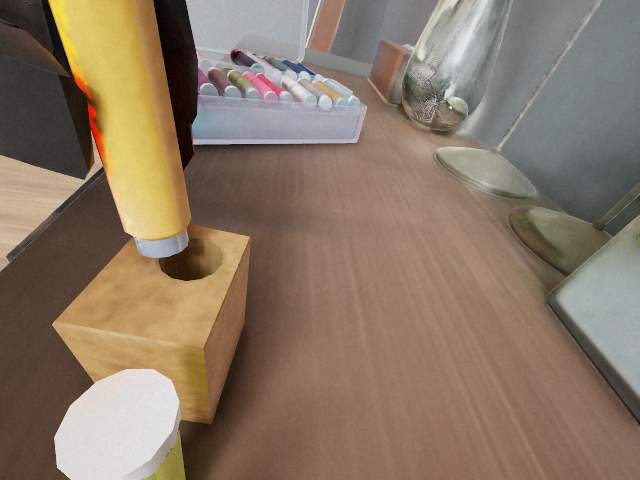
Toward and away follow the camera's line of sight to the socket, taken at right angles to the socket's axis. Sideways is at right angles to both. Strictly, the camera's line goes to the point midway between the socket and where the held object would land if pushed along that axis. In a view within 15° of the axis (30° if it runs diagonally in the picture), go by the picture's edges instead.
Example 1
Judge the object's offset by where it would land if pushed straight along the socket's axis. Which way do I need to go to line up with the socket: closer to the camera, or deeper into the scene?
Closer to the camera.

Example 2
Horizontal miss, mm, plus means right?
-6.2 mm

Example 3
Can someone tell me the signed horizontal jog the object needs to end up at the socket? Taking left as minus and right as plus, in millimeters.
+6.2 mm

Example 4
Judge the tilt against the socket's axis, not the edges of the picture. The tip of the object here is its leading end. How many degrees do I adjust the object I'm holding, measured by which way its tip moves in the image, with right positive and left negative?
-3°

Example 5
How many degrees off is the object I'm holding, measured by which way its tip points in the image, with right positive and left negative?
3°

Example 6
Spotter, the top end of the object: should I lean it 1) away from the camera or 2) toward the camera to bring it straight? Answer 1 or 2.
2
